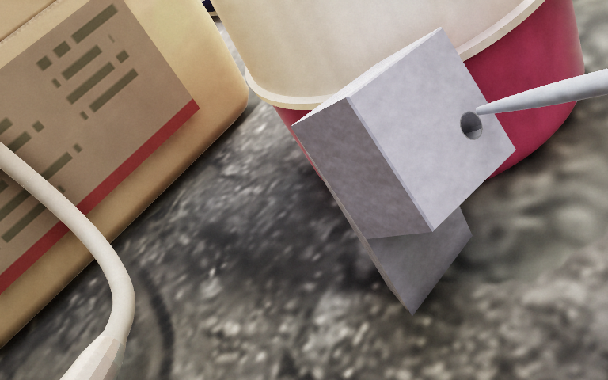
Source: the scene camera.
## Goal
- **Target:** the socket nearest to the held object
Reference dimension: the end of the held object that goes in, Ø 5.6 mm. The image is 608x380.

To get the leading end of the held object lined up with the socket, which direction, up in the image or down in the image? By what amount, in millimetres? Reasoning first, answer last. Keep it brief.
Leading end at (478, 111), socket at (471, 125)
Gap along the axis ≈ 2.9 mm
Pushed straight in, it lands at (471, 113)
Its miss has a component of 11.2 px up in the image
Scale that way ≈ 3.45 px/mm
Offset = 11.2 / 3.45 = 3.2 mm
Answer: down, 3.2 mm
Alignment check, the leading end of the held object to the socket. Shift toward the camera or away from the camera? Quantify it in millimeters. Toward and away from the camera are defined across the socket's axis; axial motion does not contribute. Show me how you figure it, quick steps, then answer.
Leading end at (478, 111), socket at (471, 125)
Gap along the axis ≈ 2.9 mm
Pushed straight in, it lands at (471, 113)
Its miss has a component of 3.9 px away from the camera
Scale that way ≈ 2.56 px/mm
Offset = 3.9 / 2.56 = 1.5 mm
Answer: toward, 1.5 mm
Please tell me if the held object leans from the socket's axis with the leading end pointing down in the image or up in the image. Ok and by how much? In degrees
up, 5°
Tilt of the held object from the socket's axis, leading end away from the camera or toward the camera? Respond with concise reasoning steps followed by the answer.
If it were straight, the held object would be seen about 46° from end-on
It's seen about 51° from end-on
Its back end leans 51 - 46 = 5° away from the camera, so its leading end points toward the camera
Answer: toward
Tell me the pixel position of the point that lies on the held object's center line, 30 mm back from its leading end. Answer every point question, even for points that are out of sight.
(576, 88)
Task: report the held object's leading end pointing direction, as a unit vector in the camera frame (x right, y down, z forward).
[-0.55, 0.07, 0.83]
